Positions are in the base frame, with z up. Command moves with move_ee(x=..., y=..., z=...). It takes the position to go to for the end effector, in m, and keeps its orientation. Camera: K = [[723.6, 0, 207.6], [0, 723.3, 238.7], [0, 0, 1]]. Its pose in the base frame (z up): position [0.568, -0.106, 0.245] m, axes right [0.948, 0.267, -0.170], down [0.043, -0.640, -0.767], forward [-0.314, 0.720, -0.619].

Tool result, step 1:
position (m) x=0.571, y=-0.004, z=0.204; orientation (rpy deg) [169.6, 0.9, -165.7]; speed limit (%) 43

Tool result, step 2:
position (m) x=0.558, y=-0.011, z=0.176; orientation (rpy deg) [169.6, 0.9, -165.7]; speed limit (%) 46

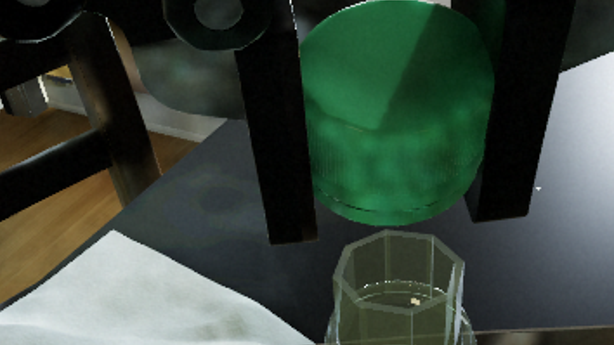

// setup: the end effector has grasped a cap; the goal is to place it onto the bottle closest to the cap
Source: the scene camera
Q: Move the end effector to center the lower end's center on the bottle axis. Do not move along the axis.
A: move_ee(x=0.559, y=-0.012, z=0.176)
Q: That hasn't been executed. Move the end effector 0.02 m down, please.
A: move_ee(x=0.558, y=-0.011, z=0.156)
